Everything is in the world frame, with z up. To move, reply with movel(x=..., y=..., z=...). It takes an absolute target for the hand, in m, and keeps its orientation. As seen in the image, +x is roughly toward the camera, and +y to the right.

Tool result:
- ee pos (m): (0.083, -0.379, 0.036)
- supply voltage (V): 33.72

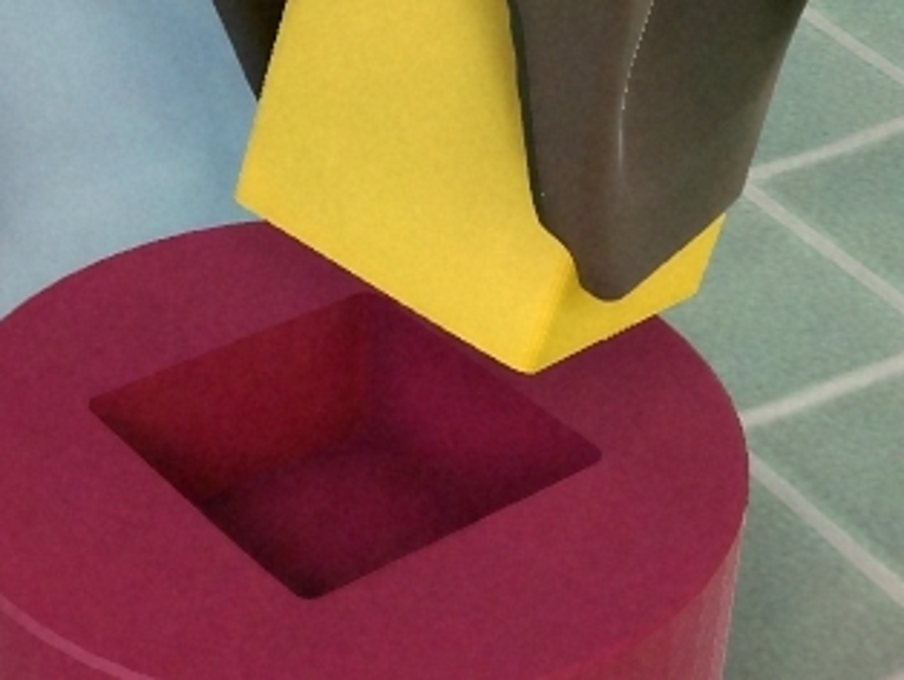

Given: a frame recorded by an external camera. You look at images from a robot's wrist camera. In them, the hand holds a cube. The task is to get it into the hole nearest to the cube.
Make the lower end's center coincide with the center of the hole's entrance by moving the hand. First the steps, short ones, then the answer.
Now at (0.083, -0.379, 0.036)
Move by (0.006, -0.011, -0.018)
x: 0.083 + 0.006 = 0.089
y: -0.379 - 0.011 = -0.390
z: 0.036 - 0.018 = 0.018
=> movel(x=0.089, y=-0.390, z=0.018)
